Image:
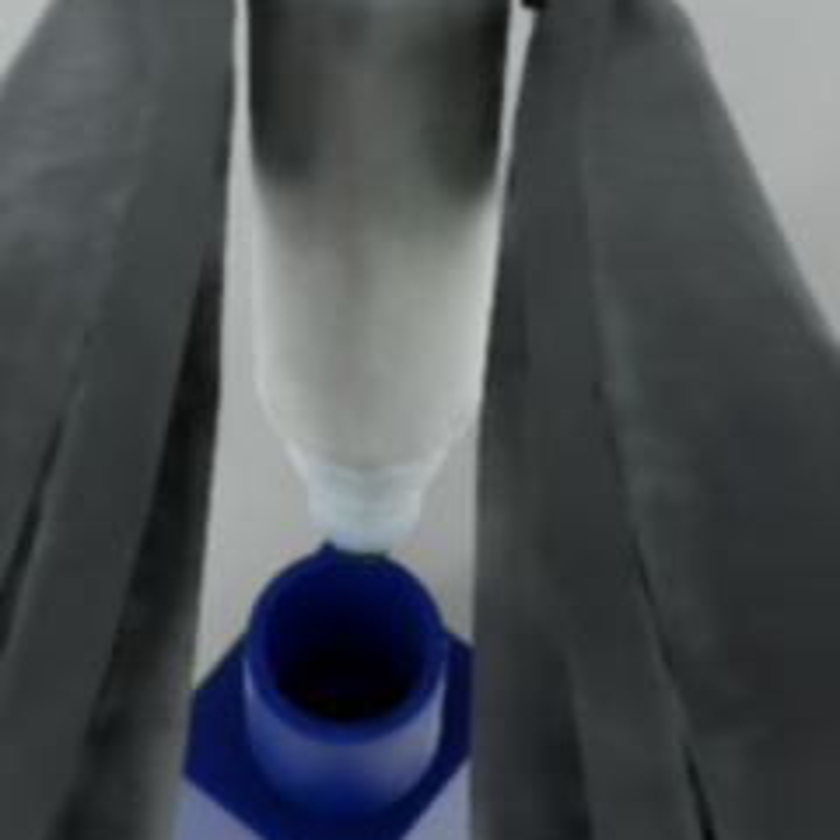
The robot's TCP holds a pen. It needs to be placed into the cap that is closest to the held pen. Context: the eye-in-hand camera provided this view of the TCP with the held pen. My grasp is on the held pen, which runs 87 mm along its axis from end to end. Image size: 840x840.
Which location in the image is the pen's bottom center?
(364, 539)

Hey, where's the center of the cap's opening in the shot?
(345, 642)

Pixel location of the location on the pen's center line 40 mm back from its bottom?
(377, 52)

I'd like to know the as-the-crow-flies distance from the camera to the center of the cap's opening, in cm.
18.4 cm

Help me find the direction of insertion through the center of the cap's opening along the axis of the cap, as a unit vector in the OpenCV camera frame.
[-0.01, 0.54, 0.84]

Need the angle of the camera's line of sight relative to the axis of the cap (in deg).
20°

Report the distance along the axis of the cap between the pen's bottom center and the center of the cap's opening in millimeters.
4.6 mm

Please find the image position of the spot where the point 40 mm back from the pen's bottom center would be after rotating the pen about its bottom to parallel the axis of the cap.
(380, 117)

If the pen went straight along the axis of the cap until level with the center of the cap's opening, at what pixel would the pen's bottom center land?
(362, 577)

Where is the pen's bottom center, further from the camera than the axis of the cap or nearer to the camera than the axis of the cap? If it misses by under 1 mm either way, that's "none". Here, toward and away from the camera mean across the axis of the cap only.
Further

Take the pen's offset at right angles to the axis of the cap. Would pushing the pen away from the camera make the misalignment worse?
Yes

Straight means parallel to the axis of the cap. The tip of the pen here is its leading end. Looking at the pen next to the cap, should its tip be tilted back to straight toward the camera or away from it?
Its tip should be tilted back away from the camera.

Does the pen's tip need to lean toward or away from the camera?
It needs to lean away from the camera.

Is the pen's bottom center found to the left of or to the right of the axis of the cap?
Right

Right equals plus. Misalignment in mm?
0.7 mm
